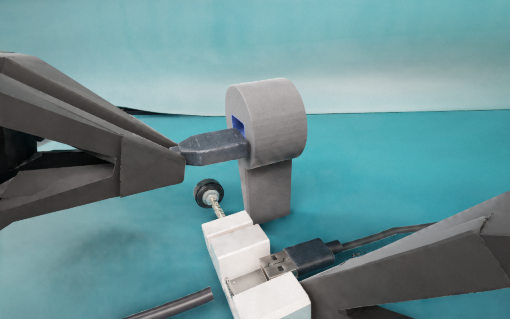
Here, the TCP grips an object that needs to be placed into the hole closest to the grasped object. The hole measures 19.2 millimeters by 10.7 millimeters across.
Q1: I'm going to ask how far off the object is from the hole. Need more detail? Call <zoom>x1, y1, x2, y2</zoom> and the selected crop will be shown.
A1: <zoom>170, 80, 280, 190</zoom>
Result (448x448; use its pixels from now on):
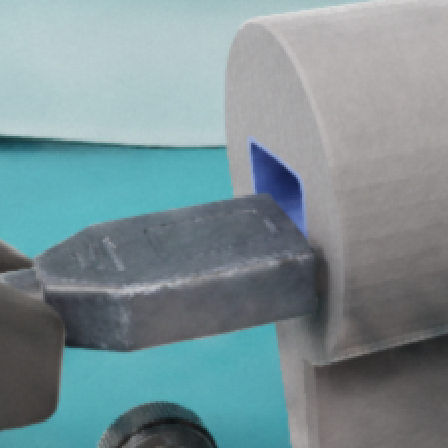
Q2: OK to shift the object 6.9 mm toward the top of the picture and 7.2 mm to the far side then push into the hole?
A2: Not yet. Roll the object 7° counterclockwise, as seen from its rear end. Then make that move, and slide it straight in.
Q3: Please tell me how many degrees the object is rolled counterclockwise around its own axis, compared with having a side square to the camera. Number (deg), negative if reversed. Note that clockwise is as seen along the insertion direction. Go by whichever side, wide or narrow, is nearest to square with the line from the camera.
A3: -31
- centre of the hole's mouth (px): (277, 197)
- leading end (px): (294, 250)
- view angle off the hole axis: 73°
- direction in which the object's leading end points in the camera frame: [0.92, -0.21, 0.33]
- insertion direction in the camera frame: [0.92, -0.23, 0.32]
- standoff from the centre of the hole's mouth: 1.5 mm
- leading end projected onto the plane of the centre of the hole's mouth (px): (305, 248)
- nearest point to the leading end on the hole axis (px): (266, 199)
